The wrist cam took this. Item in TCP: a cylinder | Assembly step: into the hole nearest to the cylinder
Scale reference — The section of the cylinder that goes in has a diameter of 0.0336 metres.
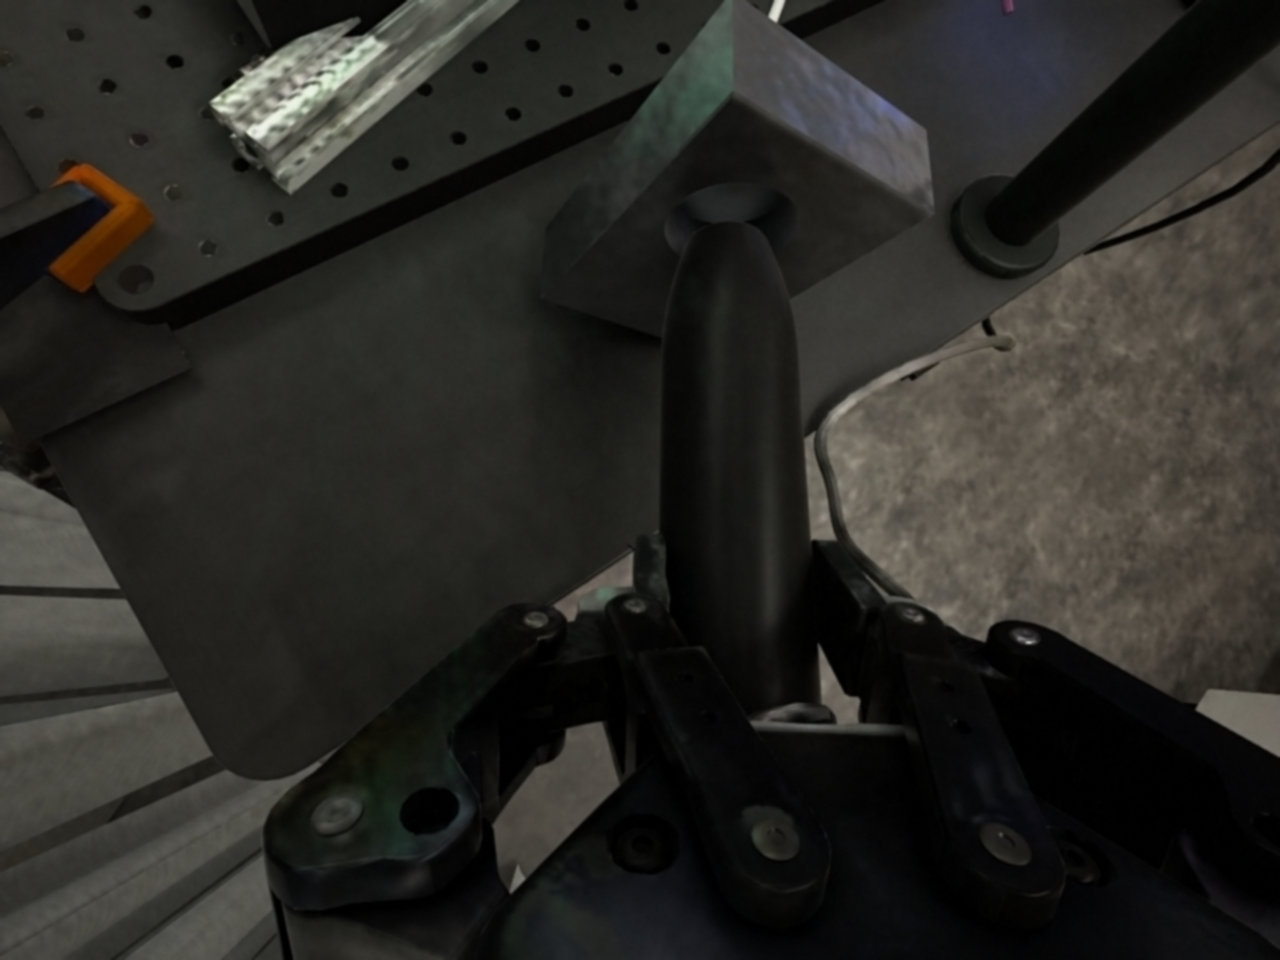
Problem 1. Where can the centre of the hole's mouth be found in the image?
(731, 229)

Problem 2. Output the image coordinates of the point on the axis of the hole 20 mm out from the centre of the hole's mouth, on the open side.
(731, 289)

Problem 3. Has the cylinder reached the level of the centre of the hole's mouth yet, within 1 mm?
Yes

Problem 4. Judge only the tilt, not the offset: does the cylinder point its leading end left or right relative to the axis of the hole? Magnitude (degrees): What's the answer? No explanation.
1 degree left

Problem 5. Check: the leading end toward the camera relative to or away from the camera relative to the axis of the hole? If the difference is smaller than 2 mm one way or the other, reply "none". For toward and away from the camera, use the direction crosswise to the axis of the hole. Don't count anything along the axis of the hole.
Away

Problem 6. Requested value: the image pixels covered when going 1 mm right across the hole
3.4

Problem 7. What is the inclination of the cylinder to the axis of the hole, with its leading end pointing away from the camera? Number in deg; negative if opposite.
3

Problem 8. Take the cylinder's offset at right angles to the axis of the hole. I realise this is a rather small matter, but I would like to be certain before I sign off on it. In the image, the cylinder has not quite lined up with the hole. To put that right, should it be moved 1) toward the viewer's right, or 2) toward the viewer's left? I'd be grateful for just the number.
1

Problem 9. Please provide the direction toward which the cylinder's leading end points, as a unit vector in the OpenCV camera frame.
[0.02, -0.95, 0.30]

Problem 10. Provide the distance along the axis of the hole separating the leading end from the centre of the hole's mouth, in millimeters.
0.9

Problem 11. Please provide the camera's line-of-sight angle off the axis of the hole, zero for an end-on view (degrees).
54

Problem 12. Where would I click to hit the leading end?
(725, 245)
